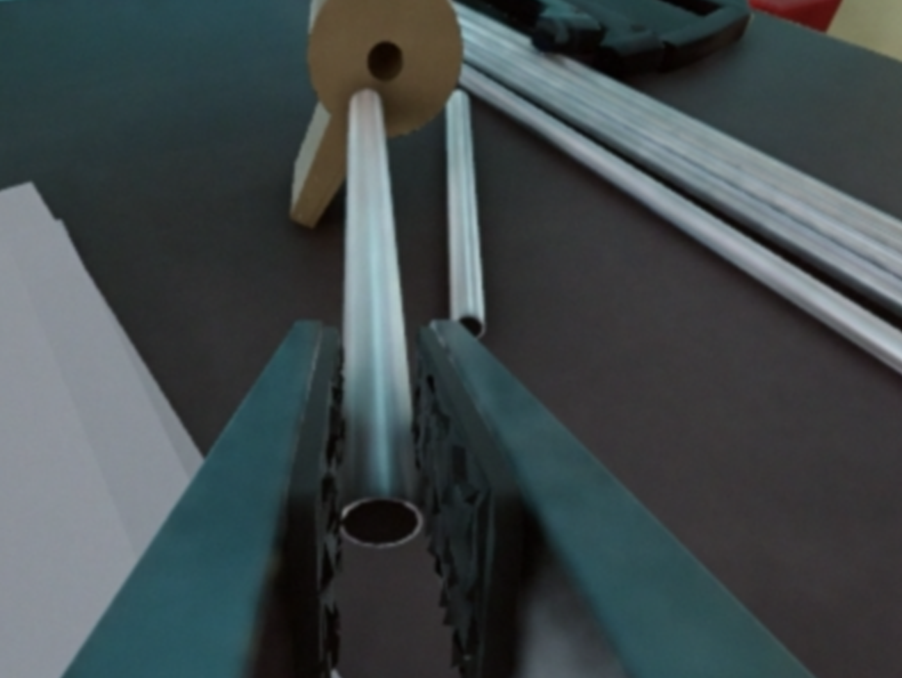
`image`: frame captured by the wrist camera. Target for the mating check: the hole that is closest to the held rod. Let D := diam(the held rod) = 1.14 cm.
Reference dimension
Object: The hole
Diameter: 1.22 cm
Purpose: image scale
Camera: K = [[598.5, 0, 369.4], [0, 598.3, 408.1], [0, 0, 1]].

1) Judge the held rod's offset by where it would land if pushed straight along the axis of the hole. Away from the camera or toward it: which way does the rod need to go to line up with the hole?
toward
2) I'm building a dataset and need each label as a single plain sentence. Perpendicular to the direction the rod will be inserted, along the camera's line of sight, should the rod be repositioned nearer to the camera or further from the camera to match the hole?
It should be repositioned nearer to the camera.
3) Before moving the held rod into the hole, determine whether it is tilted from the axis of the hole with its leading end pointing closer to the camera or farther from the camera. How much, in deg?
farther, 7°
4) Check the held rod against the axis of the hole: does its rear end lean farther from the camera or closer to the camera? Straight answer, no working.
closer
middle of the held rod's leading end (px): (365, 106)
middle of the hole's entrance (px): (385, 61)
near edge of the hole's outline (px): (383, 41)
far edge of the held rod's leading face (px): (367, 123)
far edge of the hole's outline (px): (386, 81)
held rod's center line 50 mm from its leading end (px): (367, 163)
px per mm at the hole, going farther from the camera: 3.2
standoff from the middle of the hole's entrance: 3.4 mm
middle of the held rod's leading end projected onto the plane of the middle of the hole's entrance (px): (365, 102)
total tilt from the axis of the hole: 7°
